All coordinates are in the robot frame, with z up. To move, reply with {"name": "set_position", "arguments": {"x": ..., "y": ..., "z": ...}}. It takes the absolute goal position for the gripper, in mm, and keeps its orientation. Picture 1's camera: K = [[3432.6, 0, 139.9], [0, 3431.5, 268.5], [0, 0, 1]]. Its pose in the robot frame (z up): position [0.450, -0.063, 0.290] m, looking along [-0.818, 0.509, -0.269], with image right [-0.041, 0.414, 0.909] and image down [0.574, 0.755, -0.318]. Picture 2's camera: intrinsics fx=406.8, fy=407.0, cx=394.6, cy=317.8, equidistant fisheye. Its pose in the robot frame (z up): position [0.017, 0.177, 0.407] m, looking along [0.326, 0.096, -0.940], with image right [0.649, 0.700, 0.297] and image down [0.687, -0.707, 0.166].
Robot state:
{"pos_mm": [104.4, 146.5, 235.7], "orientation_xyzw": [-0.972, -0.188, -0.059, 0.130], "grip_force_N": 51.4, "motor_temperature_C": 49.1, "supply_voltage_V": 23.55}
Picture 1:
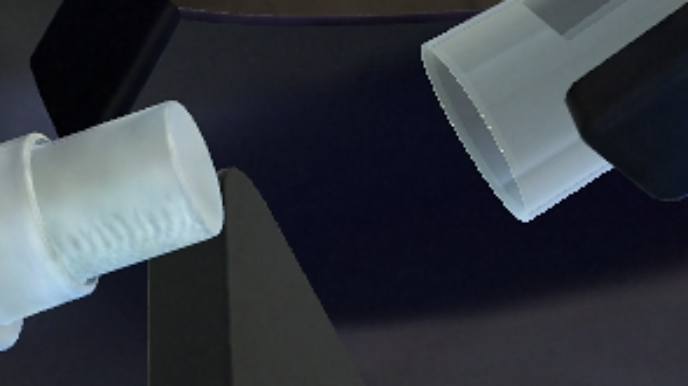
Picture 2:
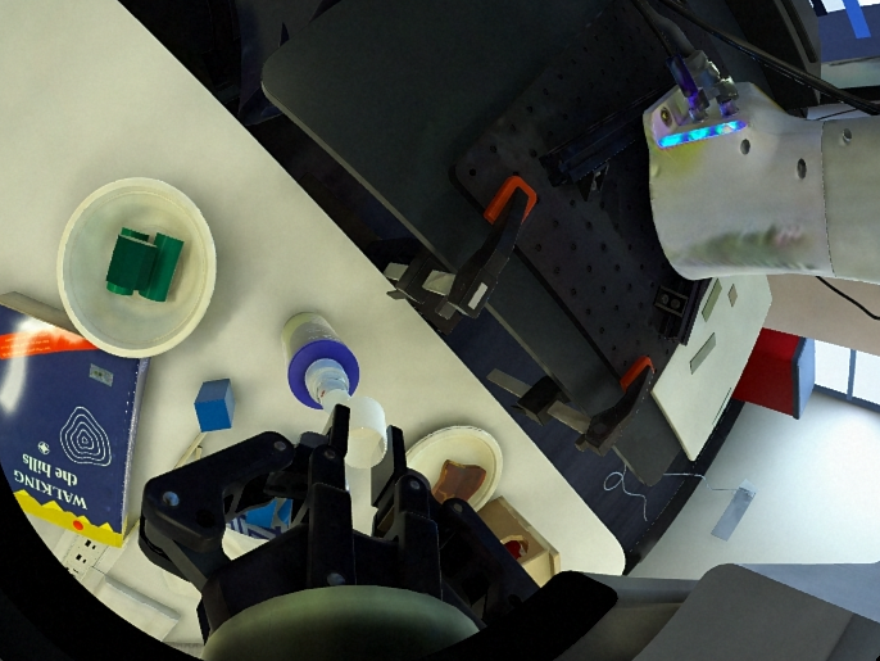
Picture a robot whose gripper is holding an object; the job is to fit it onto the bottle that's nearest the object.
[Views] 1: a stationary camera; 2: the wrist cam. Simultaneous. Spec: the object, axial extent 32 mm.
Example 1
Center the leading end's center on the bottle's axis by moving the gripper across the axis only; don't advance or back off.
{"name": "set_position", "arguments": {"x": 102.5, "y": 139.1, "z": 235.7}}

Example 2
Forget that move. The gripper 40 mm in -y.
{"name": "set_position", "arguments": {"x": 104.4, "y": 106.5, "z": 235.7}}
